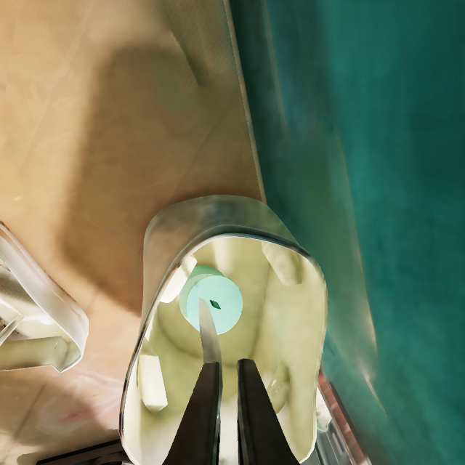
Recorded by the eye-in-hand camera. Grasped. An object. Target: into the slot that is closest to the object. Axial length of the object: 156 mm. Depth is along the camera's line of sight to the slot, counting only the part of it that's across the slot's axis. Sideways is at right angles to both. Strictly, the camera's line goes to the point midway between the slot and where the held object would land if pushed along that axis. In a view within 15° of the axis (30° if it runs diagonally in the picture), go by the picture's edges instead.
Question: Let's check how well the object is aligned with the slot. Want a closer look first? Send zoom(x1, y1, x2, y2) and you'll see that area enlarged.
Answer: zoom(150, 250, 250, 350)
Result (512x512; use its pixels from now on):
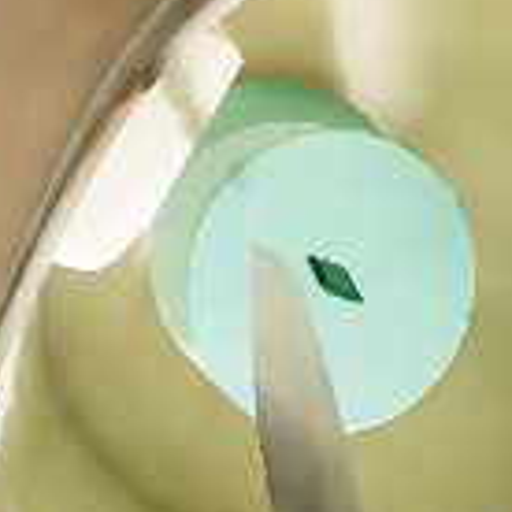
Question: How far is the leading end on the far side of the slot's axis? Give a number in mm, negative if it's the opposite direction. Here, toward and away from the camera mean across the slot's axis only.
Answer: -11.5
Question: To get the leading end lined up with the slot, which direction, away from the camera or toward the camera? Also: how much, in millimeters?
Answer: away, 11.5 mm
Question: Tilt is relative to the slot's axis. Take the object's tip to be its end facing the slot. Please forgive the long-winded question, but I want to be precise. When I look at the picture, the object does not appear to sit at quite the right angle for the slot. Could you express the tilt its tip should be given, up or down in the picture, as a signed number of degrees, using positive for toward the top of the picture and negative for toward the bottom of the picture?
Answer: -8°
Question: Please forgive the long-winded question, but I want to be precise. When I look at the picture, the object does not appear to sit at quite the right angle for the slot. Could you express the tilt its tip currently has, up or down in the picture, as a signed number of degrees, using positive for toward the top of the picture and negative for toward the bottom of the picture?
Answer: +8°
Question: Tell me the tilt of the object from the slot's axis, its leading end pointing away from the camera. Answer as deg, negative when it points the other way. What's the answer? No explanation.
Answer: 9
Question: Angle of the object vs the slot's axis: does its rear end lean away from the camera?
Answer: no
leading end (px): (274, 258)
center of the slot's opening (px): (334, 279)
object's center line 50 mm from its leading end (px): (283, 329)
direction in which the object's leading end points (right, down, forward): [-0.12, 0.06, 0.99]
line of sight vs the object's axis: 9°
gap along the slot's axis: 6.3 mm
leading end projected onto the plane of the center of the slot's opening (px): (265, 253)
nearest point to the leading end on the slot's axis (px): (345, 285)
